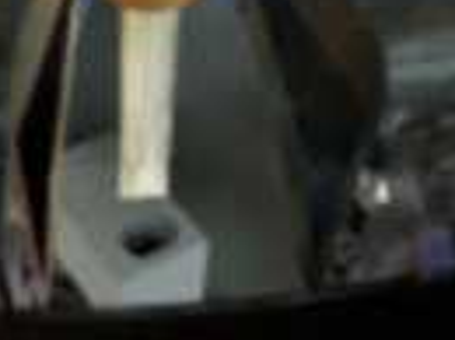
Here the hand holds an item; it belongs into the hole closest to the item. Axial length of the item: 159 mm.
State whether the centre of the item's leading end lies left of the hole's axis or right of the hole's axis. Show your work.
Leading end at x=143, y=192, hole at x=148, y=235
Gap along the axis ≈ 10.8 mm
Pushed straight in, it lands at x=143, y=216
Its miss has a component of 6.1 px left
Scale that way ≈ 3.81 px/mm
Offset = 6.1 / 3.81 = 1.6 mm
=> left

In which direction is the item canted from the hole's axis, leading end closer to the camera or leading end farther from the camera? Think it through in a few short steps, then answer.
If it were straight, the item would be seen about 37° from end-on
It's seen about 33° from end-on
Its rear end leans 37 - 33 = 4° closer to the camera, so its leading end points farther from the camera
=> farther

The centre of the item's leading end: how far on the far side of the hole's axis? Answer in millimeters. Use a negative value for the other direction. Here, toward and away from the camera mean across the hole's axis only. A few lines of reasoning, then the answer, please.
Leading end at x=143, y=192, hole at x=148, y=235
Gap along the axis ≈ 10.8 mm
Pushed straight in, it lands at x=143, y=216
Its miss has a component of 18.6 px farther from the camera
Scale that way ≈ 2.97 px/mm
Offset = 18.6 / 2.97 = 6.3 mm
=> 6.3
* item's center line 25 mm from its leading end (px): x=145, y=136
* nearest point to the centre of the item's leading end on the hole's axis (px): x=149, y=211
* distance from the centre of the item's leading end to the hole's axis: 6.5 mm
